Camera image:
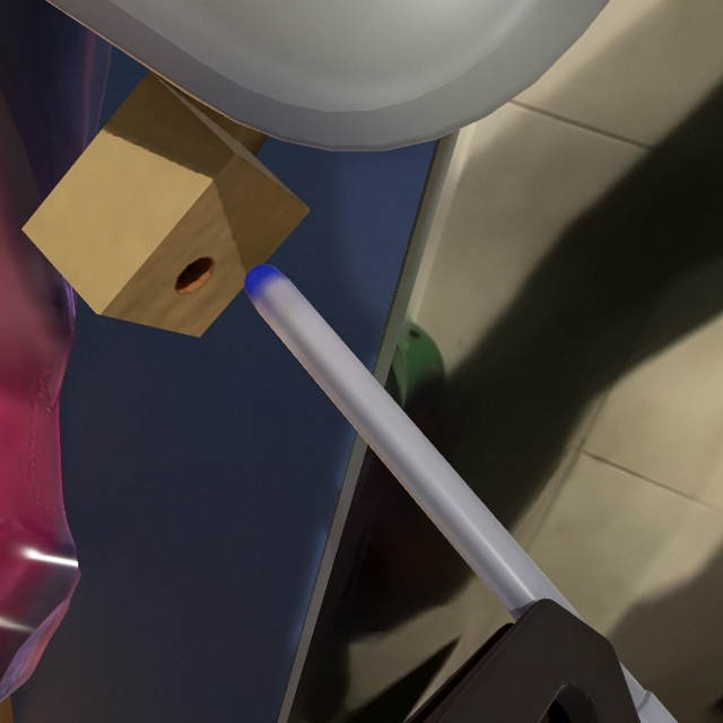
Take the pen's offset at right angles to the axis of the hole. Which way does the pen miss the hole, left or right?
right
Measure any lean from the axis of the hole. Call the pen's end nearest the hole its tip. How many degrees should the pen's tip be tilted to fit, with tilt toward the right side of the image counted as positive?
-4°
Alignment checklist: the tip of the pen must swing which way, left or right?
left
